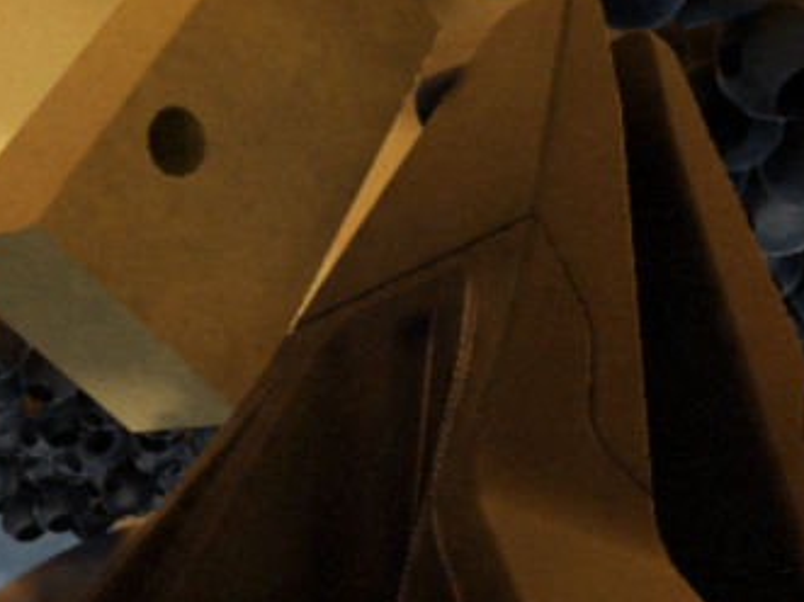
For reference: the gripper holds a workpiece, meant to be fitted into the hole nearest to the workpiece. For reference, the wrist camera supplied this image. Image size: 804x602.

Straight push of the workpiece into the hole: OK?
Not yet. Swing the workpiece's back end 5° down in the image and 4° toward the camera, pivoting on its leading end. Shift the workpiece 3.7 mm up in the image and 3.7 mm toward the camera. Then slide it straight in.
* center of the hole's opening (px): (177, 141)
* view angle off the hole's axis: 40°
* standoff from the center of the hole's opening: 35.3 mm
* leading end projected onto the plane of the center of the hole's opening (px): (208, 166)
